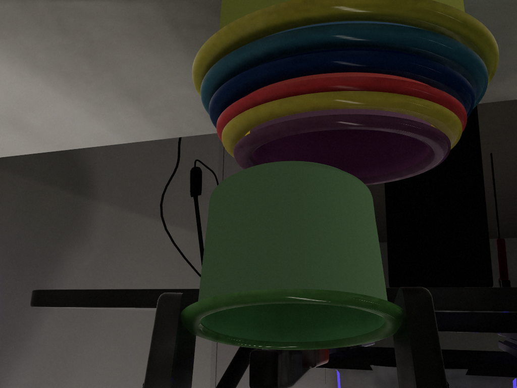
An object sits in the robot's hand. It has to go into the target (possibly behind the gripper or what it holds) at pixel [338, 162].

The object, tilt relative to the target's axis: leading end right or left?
Left

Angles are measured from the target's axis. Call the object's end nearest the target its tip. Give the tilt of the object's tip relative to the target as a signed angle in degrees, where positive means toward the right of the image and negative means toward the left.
-2°

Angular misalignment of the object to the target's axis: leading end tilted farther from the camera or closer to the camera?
Farther
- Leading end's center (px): [290, 197]
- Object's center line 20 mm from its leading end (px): [291, 265]
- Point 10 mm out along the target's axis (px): [339, 196]
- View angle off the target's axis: 73°
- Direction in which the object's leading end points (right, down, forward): [0.02, -0.89, 0.46]
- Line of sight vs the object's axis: 63°
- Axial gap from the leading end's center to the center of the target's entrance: 10.0 mm
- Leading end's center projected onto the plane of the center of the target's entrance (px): [290, 162]
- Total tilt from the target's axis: 14°
